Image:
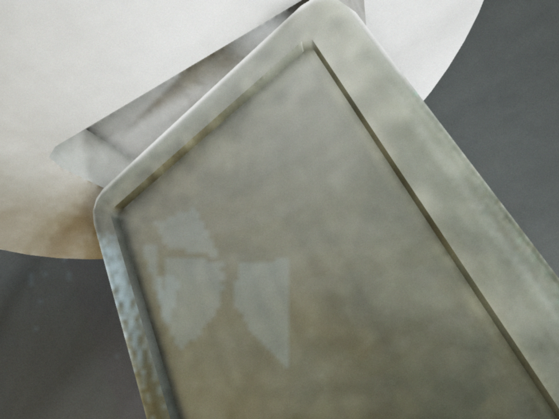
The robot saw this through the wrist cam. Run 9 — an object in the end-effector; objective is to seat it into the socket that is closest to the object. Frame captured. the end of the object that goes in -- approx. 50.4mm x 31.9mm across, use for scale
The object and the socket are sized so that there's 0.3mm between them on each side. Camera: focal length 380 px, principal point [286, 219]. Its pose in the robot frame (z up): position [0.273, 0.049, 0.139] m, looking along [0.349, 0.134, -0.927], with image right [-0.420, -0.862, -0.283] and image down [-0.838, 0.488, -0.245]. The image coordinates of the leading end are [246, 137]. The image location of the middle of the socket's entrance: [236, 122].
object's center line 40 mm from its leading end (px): [355, 354]
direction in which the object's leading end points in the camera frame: [-0.41, -0.83, 0.38]
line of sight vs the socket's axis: 53°
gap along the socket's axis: 2 mm
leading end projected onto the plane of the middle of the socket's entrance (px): [241, 128]

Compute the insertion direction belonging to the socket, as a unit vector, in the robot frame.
[1.00, 0.00, 0.00]

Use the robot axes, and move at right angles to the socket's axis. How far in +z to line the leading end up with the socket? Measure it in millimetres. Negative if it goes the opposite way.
2

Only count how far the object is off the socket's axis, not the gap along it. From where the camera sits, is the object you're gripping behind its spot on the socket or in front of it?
Behind

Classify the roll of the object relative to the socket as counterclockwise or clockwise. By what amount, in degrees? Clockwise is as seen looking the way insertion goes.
counterclockwise, 16°

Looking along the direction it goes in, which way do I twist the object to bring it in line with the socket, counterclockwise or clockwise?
Twist it 16° clockwise.

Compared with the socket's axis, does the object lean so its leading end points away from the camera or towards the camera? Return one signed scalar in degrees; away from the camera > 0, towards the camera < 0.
2

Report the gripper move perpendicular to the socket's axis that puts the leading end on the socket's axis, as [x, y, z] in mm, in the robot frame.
[0.0, 0.0, 2.2]

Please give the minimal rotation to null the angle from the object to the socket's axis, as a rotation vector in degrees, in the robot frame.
[0, -2, 0]
